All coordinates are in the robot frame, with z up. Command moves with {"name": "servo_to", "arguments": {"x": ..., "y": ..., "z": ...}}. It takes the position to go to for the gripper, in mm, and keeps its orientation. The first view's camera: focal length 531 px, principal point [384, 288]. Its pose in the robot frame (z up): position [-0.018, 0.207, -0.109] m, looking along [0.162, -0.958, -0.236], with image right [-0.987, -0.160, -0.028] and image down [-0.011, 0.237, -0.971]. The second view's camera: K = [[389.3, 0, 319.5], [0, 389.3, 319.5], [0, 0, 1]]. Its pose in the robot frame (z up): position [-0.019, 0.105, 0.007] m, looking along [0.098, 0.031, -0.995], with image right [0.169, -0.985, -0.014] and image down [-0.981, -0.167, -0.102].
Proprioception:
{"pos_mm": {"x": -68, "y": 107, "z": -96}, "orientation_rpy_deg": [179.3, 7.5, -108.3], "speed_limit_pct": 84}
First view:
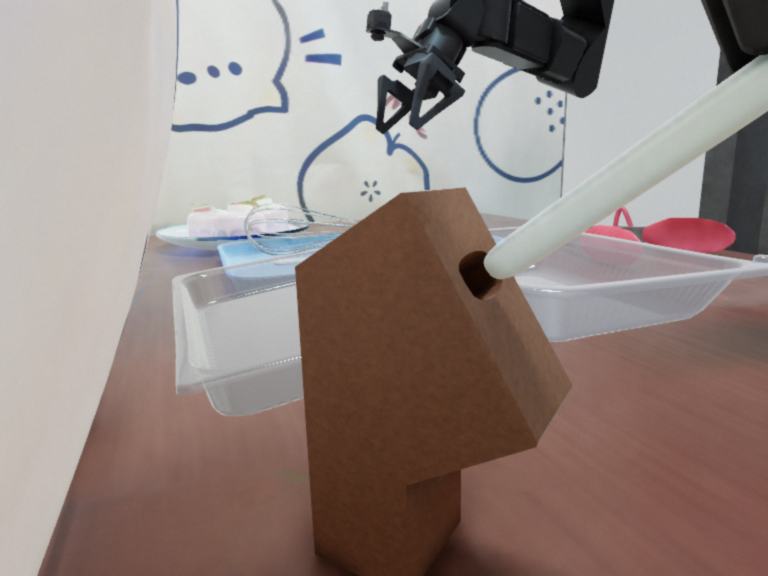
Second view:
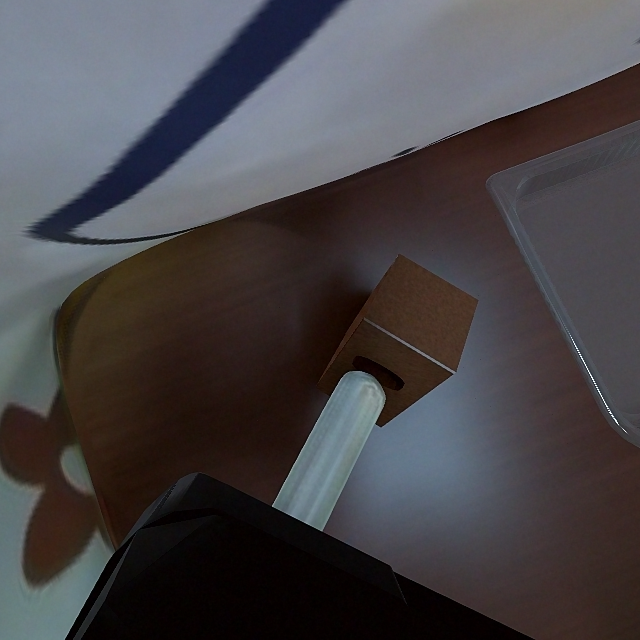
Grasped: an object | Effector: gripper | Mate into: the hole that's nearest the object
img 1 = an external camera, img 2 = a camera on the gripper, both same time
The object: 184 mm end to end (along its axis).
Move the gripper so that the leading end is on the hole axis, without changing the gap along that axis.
{"name": "servo_to", "arguments": {"x": -69, "y": 105, "z": -96}}
